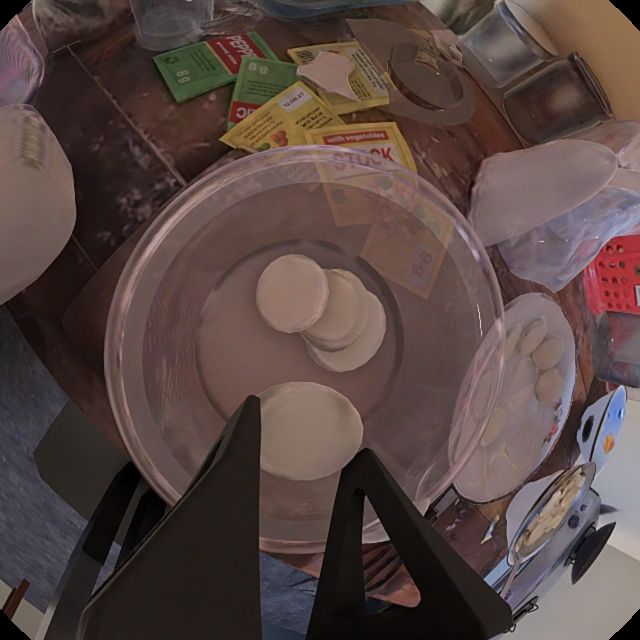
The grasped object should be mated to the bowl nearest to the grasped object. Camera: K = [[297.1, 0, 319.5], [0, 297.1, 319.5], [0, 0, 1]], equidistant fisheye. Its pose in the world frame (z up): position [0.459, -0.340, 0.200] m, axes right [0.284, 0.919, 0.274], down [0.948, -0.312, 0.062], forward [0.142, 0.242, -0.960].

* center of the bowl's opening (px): [350, 378]
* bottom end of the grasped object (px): [301, 431]
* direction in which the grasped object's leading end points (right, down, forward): [-0.25, -0.09, 0.96]
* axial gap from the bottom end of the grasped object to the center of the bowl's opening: 2.4 mm
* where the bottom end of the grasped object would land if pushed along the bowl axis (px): [300, 428]
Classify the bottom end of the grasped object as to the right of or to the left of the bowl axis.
left
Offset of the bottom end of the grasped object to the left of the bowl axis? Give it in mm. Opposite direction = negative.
19.1
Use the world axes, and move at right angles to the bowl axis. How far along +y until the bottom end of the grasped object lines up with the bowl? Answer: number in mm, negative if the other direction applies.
23.6
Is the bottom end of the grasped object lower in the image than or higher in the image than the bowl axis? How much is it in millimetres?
18.2 mm lower
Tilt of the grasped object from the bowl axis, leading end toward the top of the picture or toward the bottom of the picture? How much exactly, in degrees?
2° up
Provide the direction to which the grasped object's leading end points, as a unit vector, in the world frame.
[-0.02, 0.03, -1.00]
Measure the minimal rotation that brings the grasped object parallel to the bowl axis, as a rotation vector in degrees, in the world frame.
[-2, -1, 0]
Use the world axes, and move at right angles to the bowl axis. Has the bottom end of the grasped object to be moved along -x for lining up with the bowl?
yes
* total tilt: 2°
